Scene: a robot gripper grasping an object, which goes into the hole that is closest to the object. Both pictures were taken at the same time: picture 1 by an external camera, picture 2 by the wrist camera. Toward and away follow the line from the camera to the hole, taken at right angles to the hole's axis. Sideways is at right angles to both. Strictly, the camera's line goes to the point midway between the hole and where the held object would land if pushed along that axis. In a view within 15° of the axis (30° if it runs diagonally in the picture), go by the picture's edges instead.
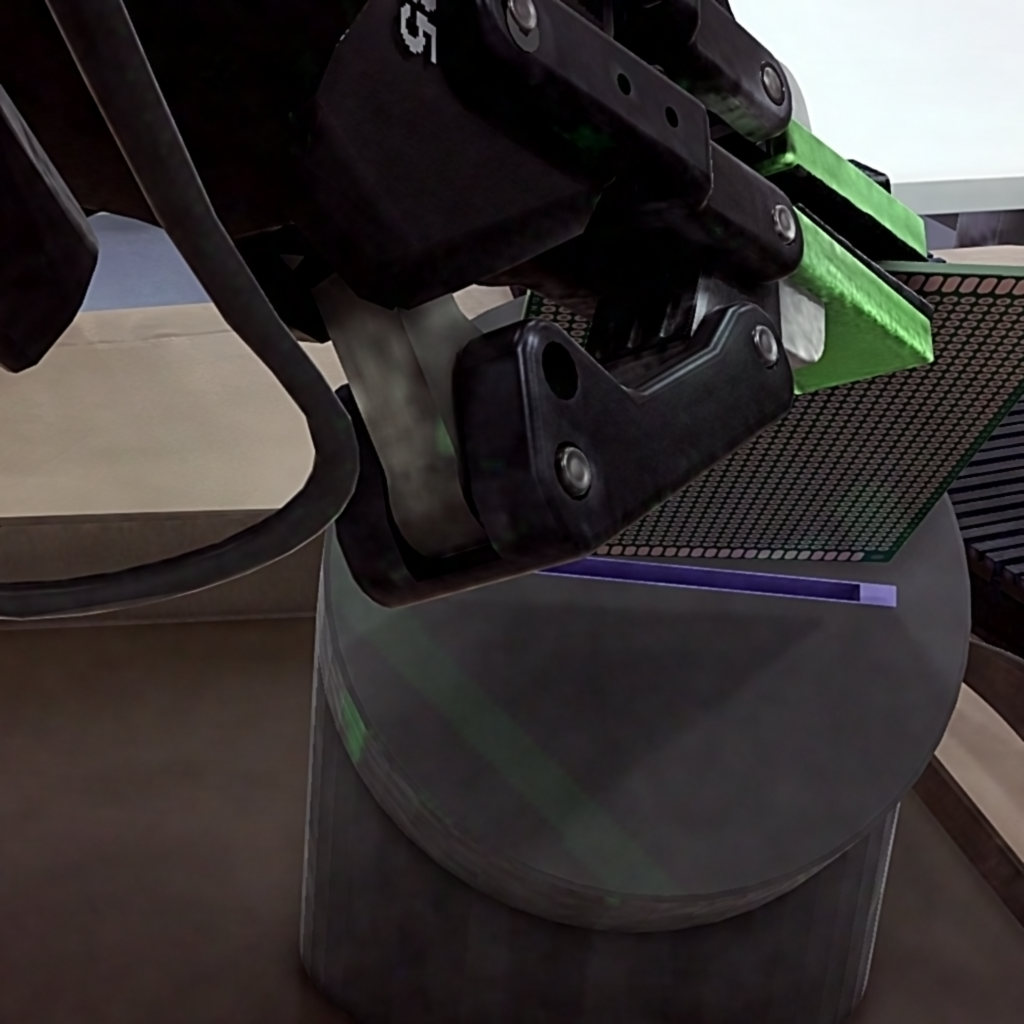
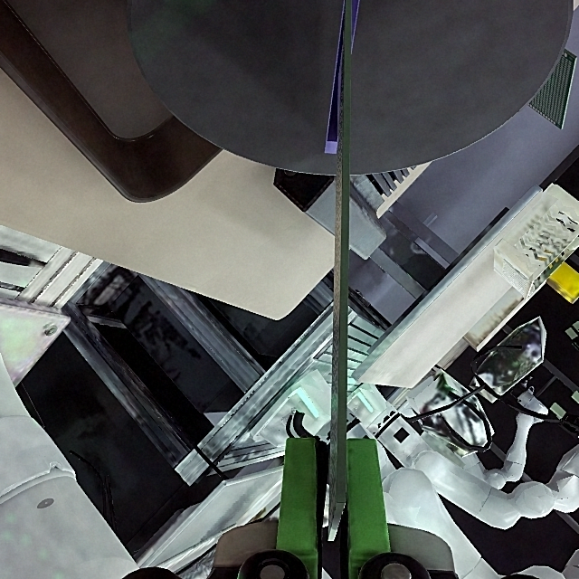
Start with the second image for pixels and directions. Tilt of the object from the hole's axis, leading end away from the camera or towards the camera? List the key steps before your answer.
If it were straight, the object would be seen about 50° from end-on
It's seen about 49° from end-on
Its rear end leans 50 - 49 = 1° towards the camera, so its leading end points away from the camera
Final answer: Away

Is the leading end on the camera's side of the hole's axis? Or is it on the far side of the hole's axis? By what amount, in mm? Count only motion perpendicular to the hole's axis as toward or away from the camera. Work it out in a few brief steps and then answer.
The second image: leading end at [342, 96], hole at [343, 58]
The first image: leading end at [680, 553], hole at [653, 573]
Let g be the gap along the axis, d the offset away from the second image's camera, and s the offset to the right in the second image
s ≈ -0.1 mm
In the second image it looks 10.7 mm out along the axis: 0.73 g + 0.68 d = 10.7
In the first image it looks 2.7 mm across the axis (right is positive): 0.86 d - 0.52 s = 2.7
Solving: g = 11.8 mm, d = 3.1 mm
Final answer: Far side, 3.1 mm

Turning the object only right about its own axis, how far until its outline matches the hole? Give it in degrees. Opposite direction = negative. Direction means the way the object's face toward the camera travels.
4

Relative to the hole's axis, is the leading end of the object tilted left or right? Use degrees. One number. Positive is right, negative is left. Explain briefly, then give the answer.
Leading end at [342, 96]
50 mm back along its center line: [339, 245]
If it were straight, that would be at [340, 247]
The difference has a component of 0.7 px left
At about 3.79 px/mm, that's 0.7 / 3.79 = 0.2 mm
Its rear end leans asin(0.2 / 50) = 0° that way
Final answer: 0
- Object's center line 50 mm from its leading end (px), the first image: [731, 455]
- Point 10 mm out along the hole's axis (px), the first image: [662, 556]
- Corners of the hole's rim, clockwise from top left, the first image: [442, 544], [860, 584], [860, 601], [441, 562]
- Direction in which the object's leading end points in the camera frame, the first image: [-0.10, 0.35, 0.93]
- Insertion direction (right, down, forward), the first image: [-0.12, 0.35, 0.93]
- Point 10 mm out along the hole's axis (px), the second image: [343, 85]
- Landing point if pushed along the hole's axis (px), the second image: [343, 65]
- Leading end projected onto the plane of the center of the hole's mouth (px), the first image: [668, 574]
